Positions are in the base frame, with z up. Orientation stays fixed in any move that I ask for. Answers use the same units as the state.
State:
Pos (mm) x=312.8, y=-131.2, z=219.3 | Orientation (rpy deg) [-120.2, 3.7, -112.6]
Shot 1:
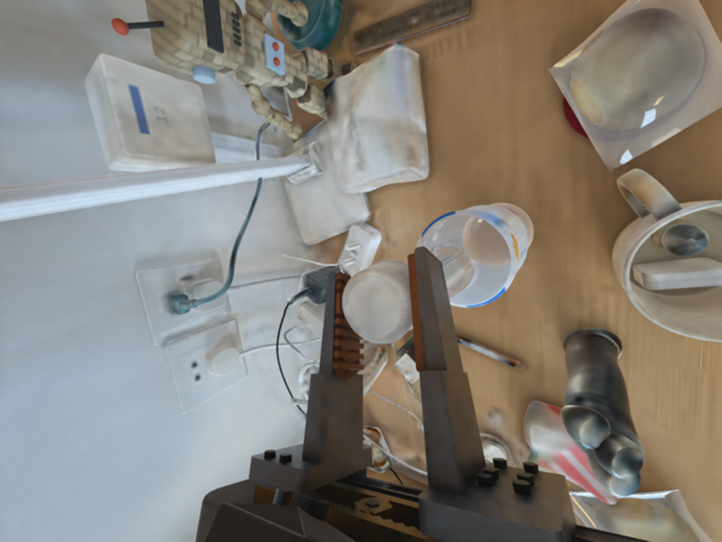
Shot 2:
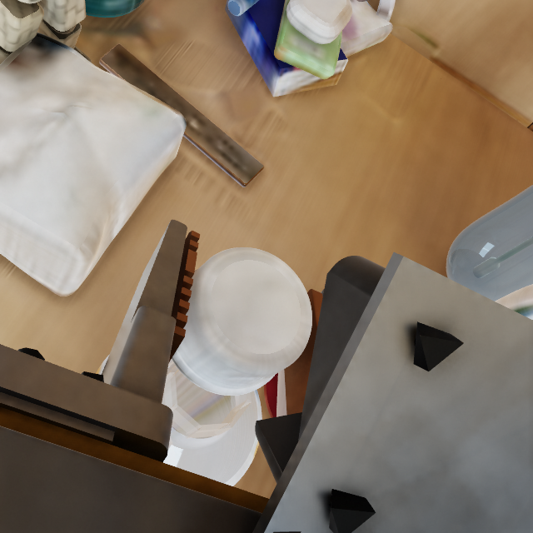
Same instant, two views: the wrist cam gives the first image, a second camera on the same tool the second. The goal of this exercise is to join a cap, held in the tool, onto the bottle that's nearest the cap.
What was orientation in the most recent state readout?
[-120.2, 3.7, -112.6]
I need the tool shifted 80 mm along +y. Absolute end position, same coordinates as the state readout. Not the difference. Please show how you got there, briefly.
Now at x=312.8, y=-131.2, z=219.3
Move by x=0.0, y=80.0, z=0.0
x: 312.8 + 0.0 = 312.8
y: -131.2 + 80.0 = -51.2
z: 219.3 + 0.0 = 219.3
Answer: x=312.8, y=-51.2, z=219.3
